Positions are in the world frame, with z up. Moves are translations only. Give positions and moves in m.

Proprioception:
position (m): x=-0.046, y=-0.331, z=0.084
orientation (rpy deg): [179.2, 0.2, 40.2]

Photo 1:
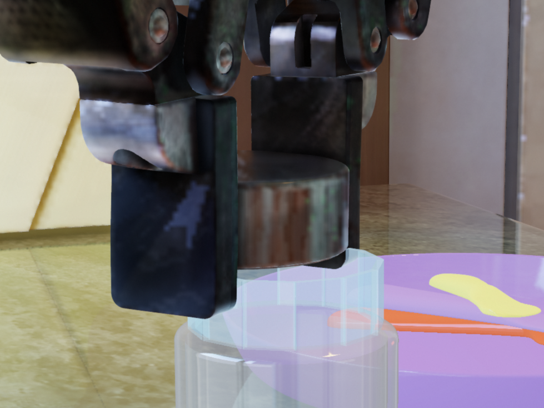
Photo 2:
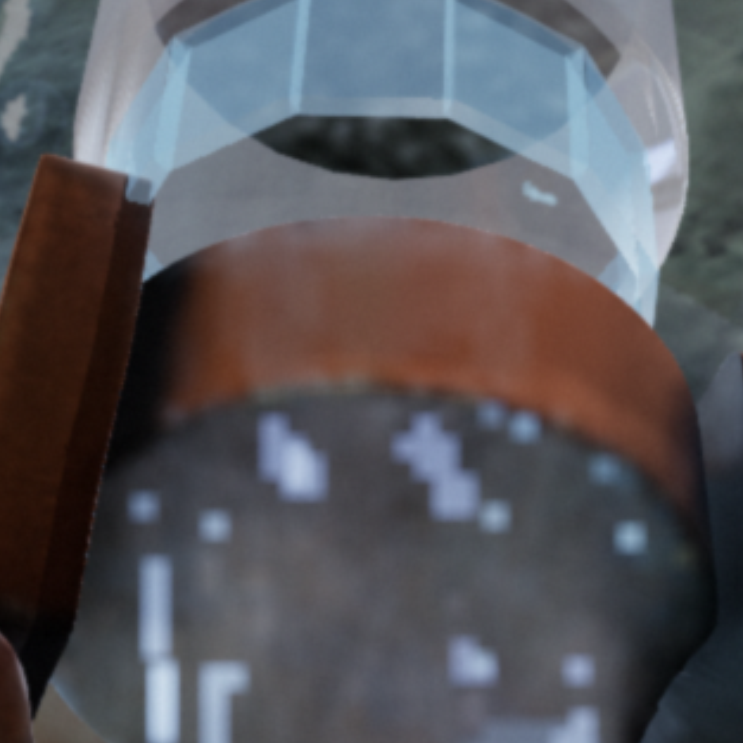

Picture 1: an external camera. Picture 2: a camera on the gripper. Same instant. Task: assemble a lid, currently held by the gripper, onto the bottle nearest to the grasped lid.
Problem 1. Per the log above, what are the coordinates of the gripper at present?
x=-0.046, y=-0.331, z=0.084
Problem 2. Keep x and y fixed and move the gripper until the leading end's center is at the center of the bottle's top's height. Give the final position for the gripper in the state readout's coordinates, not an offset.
x=-0.046, y=-0.331, z=0.081
